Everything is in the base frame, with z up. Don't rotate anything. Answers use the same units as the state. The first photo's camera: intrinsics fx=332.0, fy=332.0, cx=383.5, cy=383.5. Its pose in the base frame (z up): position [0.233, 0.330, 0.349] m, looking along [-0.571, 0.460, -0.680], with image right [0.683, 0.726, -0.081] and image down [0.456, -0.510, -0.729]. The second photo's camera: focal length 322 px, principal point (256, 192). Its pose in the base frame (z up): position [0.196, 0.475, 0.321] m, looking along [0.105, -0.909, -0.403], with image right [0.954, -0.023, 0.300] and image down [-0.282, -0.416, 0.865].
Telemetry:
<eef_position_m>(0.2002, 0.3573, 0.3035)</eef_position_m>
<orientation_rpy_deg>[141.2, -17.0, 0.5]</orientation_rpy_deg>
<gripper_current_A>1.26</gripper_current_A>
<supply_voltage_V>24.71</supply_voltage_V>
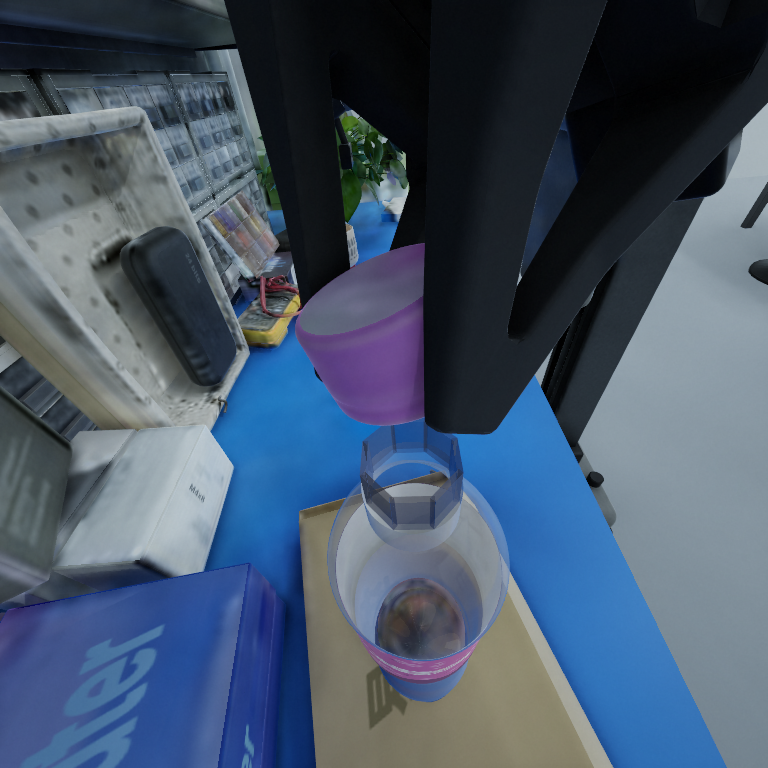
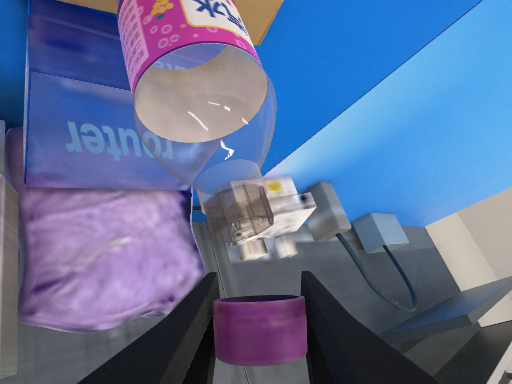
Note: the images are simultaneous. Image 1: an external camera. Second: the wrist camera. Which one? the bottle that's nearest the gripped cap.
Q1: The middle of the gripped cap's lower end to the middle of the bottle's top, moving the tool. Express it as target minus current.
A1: (0.0021, -0.0026, -0.0248)
